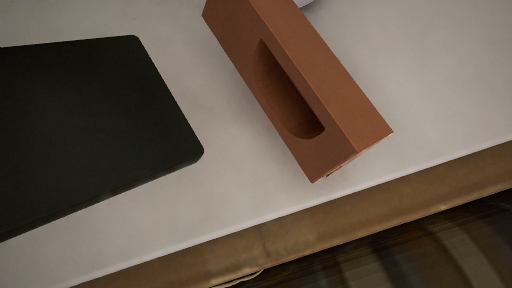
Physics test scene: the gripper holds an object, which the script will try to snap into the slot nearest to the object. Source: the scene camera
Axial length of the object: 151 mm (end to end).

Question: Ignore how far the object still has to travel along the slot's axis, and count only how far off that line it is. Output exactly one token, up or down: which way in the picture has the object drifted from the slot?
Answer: up

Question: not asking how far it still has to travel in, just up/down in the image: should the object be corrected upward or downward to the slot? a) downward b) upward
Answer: a
